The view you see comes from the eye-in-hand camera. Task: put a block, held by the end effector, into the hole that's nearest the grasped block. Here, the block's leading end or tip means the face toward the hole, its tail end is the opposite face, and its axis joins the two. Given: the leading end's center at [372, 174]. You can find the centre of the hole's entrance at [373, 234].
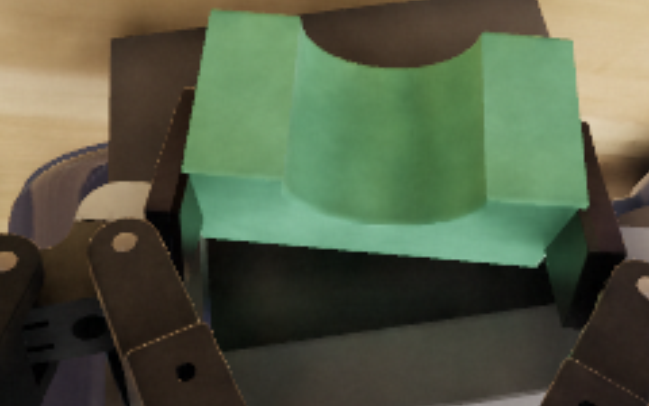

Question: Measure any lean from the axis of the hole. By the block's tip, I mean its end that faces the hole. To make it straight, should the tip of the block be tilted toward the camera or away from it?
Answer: The tip should be tilted 2° toward the camera.
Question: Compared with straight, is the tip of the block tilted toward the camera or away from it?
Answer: The tip is tilted 2° away from the camera.
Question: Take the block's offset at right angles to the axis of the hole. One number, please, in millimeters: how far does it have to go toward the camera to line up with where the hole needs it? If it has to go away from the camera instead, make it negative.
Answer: +12.0 mm
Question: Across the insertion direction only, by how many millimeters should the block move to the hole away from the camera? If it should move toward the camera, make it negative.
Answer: -12.0 mm
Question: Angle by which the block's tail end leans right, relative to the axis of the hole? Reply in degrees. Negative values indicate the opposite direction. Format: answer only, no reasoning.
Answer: 4
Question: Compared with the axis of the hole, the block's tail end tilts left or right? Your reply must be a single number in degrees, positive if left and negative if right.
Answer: -4
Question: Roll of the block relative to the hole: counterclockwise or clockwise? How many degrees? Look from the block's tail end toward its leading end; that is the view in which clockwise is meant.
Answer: Clockwise, 12 deg
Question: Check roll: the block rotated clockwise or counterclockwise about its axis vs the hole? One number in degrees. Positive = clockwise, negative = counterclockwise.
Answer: 12
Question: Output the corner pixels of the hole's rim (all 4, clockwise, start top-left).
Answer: [196, 174], [519, 130], [571, 301], [205, 354]
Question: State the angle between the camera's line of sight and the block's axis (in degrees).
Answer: 23 deg
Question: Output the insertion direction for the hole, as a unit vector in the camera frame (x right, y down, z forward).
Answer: [0.04, 0.56, 0.83]
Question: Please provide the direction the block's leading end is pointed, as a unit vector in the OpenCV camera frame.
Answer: [-0.03, 0.53, 0.85]
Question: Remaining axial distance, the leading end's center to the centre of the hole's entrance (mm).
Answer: 5.7 mm
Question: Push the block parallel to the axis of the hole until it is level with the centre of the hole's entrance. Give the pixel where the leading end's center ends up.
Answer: [371, 184]
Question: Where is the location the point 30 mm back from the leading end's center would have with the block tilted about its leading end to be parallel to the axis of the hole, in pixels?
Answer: [374, 110]
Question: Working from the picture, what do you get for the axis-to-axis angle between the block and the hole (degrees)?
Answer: 4 deg
